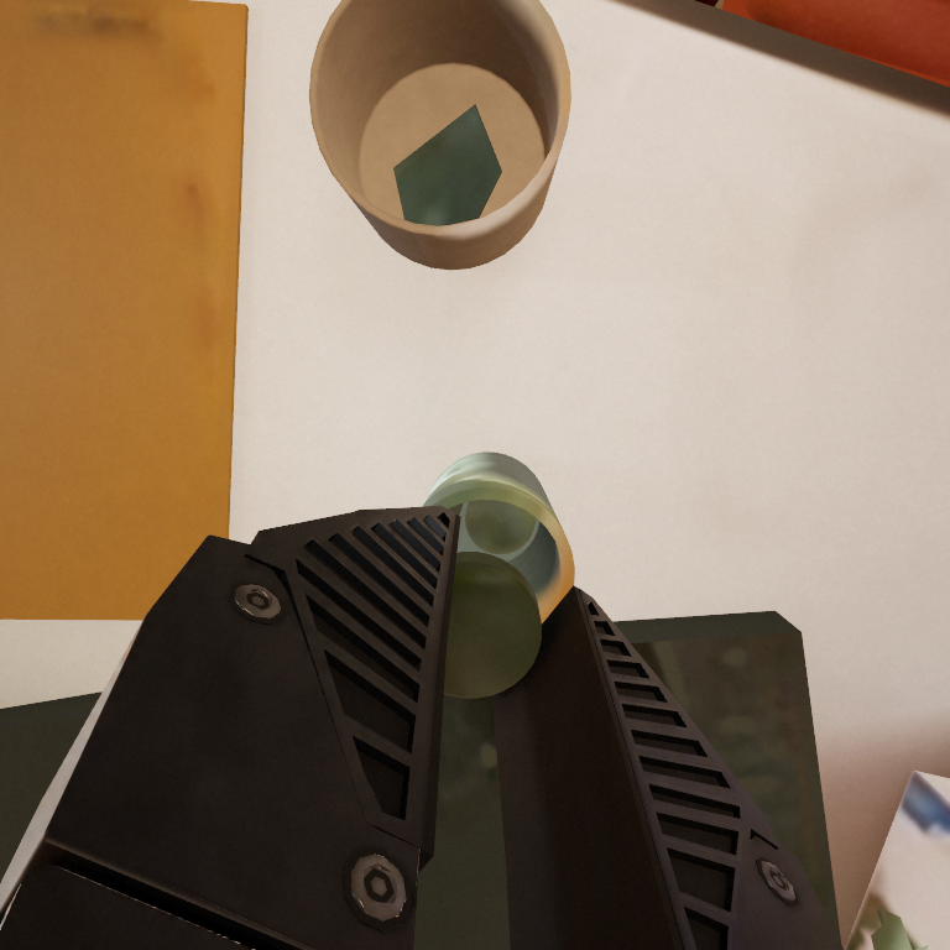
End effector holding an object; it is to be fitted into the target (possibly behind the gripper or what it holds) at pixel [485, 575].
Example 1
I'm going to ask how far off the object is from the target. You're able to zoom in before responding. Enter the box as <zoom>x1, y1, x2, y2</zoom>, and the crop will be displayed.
<zoom>290, 400, 620, 730</zoom>
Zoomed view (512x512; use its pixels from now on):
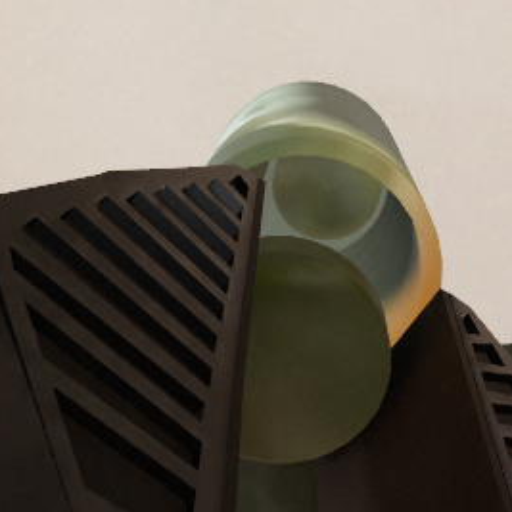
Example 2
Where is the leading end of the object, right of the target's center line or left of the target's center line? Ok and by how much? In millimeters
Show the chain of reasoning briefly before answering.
Leading end at (280, 337), target at (304, 272)
Gap along the axis ≈ 16.0 mm
Pushed straight in, it lands at (284, 292)
Its miss has a component of 19.1 px left
Scale that way ≈ 7.27 px/mm
Offset = 19.1 / 7.27 = 2.6 mm
Answer: Left, 2.6 mm
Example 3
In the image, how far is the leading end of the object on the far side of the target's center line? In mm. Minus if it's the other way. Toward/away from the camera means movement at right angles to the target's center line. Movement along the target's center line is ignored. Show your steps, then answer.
Leading end at (280, 337), target at (304, 272)
Gap along the axis ≈ 16.0 mm
Pushed straight in, it lands at (284, 292)
Its miss has a component of 21.3 px farther from the camera
Scale that way ≈ 6.99 px/mm
Offset = 21.3 / 6.99 = 3.0 mm
Answer: 3.0
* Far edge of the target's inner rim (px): (297, 386)
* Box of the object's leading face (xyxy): [174, 234, 387, 436]
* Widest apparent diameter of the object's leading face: 214 px
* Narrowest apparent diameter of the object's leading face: 200 px
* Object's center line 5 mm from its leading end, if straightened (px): (278, 353)
